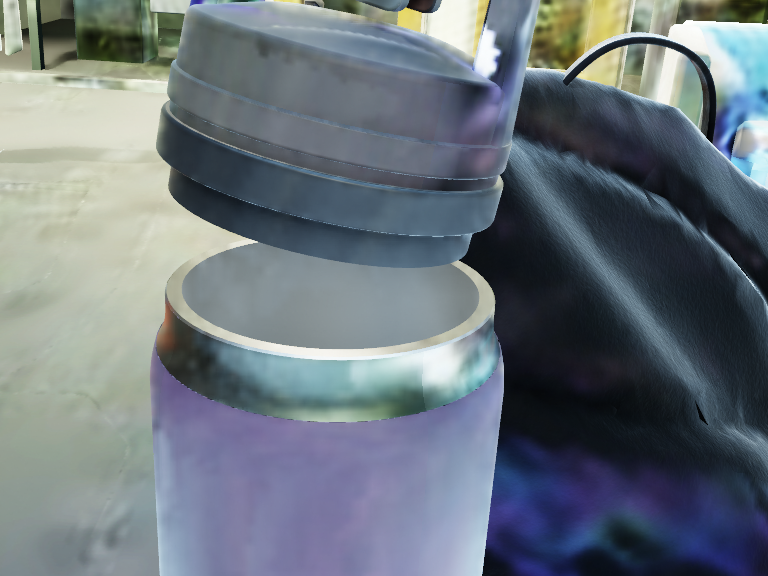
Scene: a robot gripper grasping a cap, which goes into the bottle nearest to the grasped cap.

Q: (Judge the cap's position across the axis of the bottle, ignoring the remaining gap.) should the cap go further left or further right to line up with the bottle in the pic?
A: further right
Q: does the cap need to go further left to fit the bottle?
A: no
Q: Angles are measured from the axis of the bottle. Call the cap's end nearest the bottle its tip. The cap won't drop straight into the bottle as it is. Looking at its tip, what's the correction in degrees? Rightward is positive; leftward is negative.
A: +10°
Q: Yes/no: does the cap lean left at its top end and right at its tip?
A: no
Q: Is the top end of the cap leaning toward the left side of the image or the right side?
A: Right side
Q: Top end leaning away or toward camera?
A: away
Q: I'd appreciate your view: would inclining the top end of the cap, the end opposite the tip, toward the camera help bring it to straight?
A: Yes
